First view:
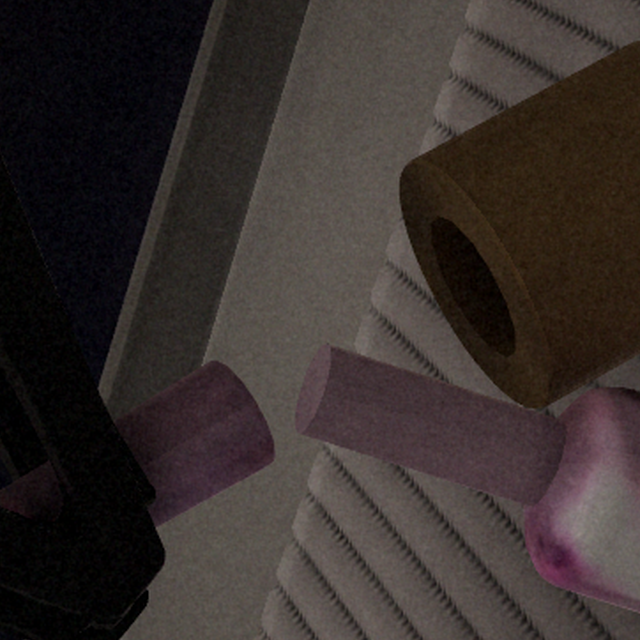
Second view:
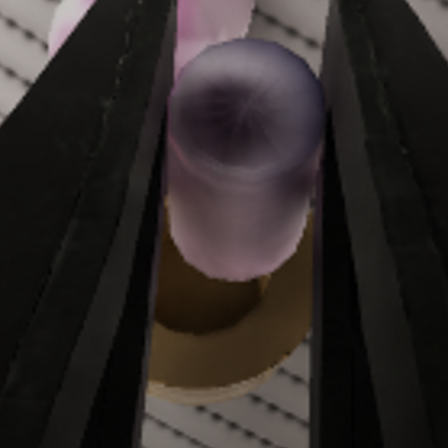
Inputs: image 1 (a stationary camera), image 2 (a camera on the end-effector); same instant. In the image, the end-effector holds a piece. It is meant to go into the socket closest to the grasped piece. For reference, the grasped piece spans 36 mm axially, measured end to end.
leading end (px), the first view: [246, 409]
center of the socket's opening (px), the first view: [472, 286]
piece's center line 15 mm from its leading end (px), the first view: [148, 467]
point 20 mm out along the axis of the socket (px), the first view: [343, 357]
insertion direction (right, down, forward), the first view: [0.84, -0.46, 0.30]
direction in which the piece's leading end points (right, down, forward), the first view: [0.82, -0.48, 0.32]
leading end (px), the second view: [236, 218]
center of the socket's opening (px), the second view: [198, 266]
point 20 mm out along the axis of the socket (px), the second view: [199, 236]
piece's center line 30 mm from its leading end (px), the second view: [245, 129]
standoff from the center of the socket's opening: 34 mm
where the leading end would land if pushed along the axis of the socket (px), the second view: [227, 272]
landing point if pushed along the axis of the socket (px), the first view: [464, 290]
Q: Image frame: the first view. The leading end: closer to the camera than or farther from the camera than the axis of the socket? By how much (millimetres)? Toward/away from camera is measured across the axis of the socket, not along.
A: farther, 4 mm
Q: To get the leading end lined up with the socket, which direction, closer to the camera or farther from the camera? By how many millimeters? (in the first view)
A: closer, 4 mm
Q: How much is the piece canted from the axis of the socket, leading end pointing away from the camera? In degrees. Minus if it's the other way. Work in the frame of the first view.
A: 1
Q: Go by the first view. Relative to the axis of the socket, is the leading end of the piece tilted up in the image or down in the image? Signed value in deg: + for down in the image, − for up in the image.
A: -2
